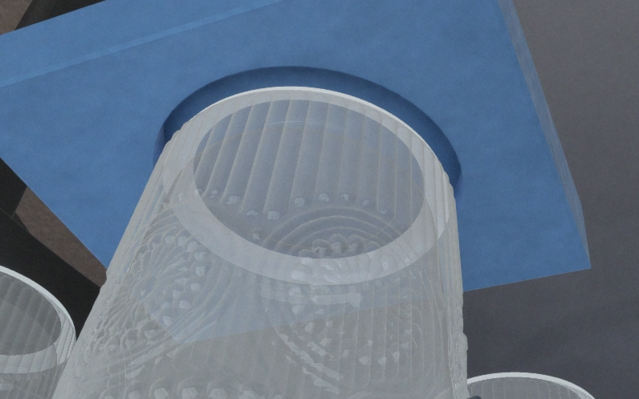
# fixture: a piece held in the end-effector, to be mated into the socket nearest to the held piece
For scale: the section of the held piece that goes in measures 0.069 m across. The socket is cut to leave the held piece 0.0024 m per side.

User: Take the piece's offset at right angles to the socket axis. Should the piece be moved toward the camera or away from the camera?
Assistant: away from the camera
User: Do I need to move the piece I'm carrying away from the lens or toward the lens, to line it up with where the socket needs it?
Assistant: I need to move it away from the lens.
